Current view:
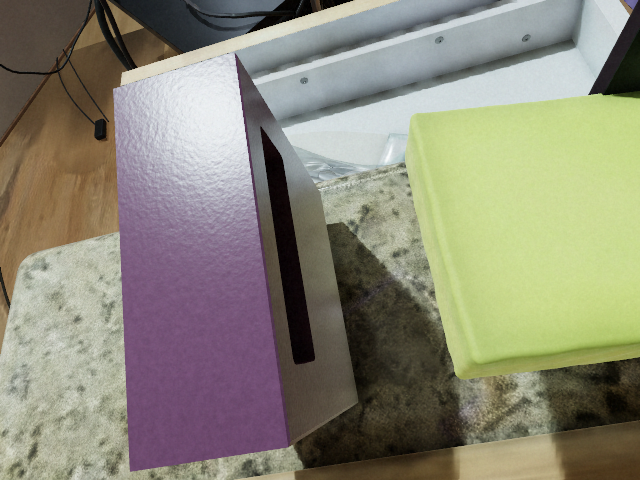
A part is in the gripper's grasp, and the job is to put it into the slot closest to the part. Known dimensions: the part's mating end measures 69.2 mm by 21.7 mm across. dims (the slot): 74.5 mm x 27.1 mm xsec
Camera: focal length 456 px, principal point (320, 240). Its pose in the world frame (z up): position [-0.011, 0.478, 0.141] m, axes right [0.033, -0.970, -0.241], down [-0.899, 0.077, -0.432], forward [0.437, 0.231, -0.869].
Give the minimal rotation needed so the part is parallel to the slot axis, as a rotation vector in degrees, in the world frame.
[-10, -2, 2]
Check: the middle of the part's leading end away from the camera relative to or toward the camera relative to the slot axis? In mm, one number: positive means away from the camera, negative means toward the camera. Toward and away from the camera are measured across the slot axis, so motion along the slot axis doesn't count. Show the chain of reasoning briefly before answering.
Leading end at (427, 239), slot at (287, 244)
Gap along the axis ≈ 41.1 mm
Pushed straight in, it lands at (274, 273)
Its miss has a component of 19.0 px toward the camera
Scale that way ≈ 0.85 px/mm
Offset = 19.0 / 0.85 = 22.4 mm
Answer: -22.4
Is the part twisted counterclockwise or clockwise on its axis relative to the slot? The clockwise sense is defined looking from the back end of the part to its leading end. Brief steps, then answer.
Across its leading end, its midline runs from (403, 138) to (459, 373)
Matched to the slot, that would run from (406, 122) to (452, 377)
So it's rolled about 13° clockwise
Answer: clockwise
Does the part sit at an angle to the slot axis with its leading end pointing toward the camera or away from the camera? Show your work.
If it were straight, the part would be seen about 94° from end-on
It's seen about 102° from end-on
Its back end leans 102 - 94 = 8° away from the camera, so its leading end points toward the camera
Answer: toward
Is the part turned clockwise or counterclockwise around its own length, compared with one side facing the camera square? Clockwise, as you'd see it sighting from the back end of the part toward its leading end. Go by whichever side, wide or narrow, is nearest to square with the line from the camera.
clockwise
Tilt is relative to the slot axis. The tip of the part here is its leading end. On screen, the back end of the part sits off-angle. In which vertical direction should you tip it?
Up
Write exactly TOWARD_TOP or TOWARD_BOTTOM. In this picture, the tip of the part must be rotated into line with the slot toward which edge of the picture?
TOWARD_BOTTOM
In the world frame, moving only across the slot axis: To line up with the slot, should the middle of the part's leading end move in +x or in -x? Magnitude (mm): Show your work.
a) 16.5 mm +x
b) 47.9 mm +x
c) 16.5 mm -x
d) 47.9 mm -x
Move down in the image ≈ -7.3 mm, along [-0.88, -0.14, -0.46]
Move away from the camera ≈ 22.4 mm, along [0.45, 0.07, -0.89]
x: -7.3 × -0.88 + 22.4 × 0.45 = 16.5 mm
Answer: a
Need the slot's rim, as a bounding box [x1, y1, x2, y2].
[258, 121, 316, 364]
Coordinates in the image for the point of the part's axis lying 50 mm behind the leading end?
(625, 216)
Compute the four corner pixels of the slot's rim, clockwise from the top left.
(258, 121), (283, 157), (316, 363), (293, 364)
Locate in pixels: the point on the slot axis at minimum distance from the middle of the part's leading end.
(416, 214)
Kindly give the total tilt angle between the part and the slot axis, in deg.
10°
